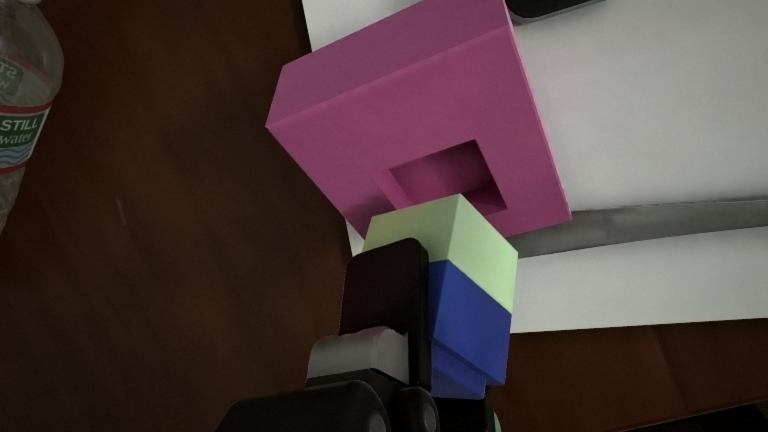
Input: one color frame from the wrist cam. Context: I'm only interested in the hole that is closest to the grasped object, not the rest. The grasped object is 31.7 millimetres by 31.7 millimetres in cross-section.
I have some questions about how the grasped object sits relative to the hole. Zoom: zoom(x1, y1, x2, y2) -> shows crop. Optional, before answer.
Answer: zoom(270, 90, 590, 410)
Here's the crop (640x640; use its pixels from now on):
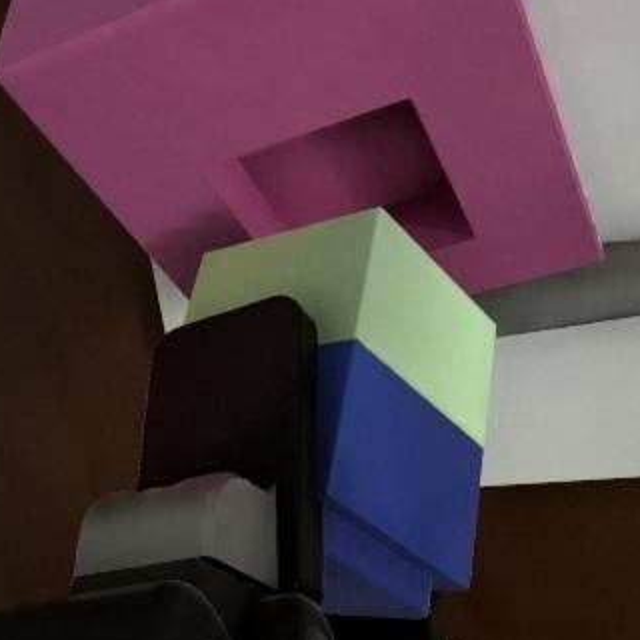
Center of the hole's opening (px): (343, 204)
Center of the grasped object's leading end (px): (348, 288)
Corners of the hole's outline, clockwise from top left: (200, 168), (410, 97), (476, 238), (289, 290)
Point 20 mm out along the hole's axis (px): (349, 307)
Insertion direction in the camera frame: [0.03, -0.77, 0.64]
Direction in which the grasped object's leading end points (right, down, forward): [0.23, -0.83, 0.51]
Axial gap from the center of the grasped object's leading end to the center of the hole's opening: 14.1 mm
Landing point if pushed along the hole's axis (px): (344, 217)
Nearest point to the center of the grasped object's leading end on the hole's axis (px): (347, 275)
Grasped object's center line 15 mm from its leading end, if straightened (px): (354, 373)
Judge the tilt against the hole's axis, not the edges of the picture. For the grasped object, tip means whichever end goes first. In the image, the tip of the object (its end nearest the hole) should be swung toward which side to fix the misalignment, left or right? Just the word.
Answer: left
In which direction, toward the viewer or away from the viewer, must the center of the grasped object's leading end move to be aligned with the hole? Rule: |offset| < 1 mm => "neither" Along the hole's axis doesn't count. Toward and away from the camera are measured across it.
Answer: Toward
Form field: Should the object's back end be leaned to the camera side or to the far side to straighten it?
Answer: The back end should be leaned 6.4° to the camera side.
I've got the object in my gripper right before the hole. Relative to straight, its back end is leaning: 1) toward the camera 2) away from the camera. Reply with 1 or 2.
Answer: 2
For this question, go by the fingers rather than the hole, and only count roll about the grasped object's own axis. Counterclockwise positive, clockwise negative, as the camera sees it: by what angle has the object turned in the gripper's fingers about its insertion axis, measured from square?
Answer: 9.1°
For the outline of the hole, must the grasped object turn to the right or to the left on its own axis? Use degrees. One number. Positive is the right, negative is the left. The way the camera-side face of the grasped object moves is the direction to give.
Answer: 12.5
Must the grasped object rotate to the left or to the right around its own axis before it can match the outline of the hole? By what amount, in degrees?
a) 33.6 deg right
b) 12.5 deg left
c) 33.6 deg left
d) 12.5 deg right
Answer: d
